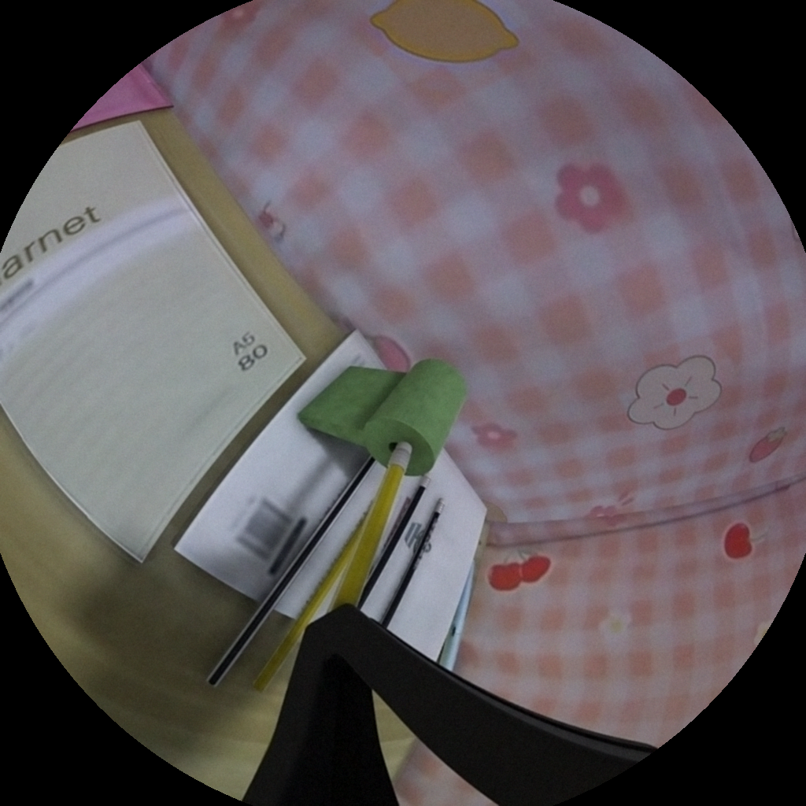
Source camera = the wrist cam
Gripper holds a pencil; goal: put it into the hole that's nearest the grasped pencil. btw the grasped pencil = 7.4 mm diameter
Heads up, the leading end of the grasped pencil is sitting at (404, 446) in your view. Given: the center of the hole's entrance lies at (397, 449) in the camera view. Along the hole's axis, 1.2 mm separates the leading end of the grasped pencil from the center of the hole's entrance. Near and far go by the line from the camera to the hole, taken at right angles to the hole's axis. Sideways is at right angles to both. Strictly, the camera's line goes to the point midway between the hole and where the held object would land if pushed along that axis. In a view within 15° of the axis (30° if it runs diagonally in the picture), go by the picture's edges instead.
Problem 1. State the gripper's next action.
Tilt the pencil's rear end 7 degrees to the left and 11 degrees further from the camera, pivoting on its leading end. Move the pencil 2.1 mm to the left and 5.8 mm further from the camera. Then slide it straight in.
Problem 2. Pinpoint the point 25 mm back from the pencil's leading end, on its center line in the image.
(388, 489)
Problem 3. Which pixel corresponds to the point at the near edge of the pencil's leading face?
(407, 441)
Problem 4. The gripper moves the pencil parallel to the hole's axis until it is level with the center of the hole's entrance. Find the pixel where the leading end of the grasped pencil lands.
(405, 445)
